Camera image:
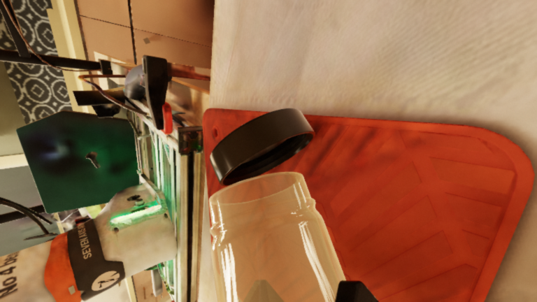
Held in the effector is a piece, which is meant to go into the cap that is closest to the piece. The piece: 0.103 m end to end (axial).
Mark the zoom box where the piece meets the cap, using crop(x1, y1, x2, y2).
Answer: crop(110, 22, 390, 302)
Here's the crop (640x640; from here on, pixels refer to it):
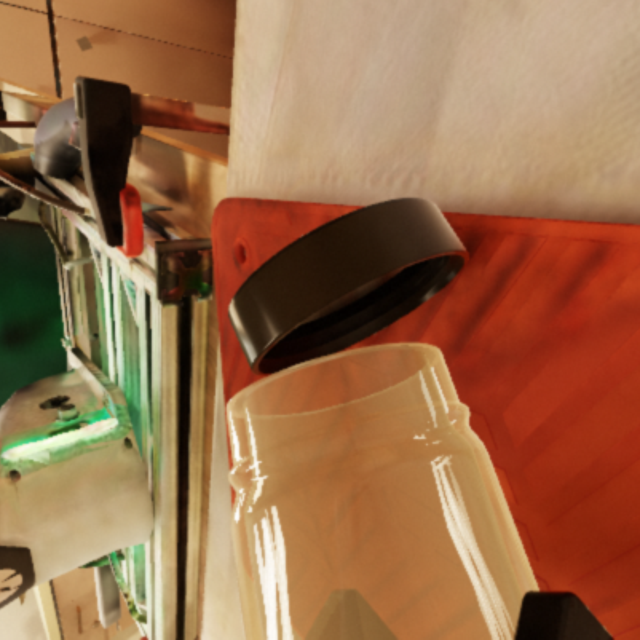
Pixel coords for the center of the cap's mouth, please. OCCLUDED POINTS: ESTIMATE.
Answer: (364, 319)
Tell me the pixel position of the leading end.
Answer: (338, 385)
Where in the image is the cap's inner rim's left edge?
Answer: (262, 373)
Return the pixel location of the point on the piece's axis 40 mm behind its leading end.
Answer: (394, 615)
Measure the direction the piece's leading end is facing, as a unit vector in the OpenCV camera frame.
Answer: [-0.26, -0.87, 0.41]
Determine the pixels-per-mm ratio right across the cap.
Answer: 4.8
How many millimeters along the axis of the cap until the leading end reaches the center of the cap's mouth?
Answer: 9.3 mm
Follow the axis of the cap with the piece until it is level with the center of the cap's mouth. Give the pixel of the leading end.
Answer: (318, 346)
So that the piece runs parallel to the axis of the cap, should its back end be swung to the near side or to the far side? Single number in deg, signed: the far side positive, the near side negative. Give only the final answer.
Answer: 10
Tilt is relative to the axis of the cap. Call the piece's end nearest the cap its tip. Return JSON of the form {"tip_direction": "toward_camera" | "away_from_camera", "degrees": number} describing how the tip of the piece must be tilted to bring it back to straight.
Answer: {"tip_direction": "toward_camera", "degrees": 10}
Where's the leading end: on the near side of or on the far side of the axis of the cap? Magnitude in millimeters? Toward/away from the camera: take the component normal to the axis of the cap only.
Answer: far side, 3.0 mm
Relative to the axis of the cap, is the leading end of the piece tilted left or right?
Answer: right
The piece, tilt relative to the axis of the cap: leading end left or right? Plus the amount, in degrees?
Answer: right, 12°
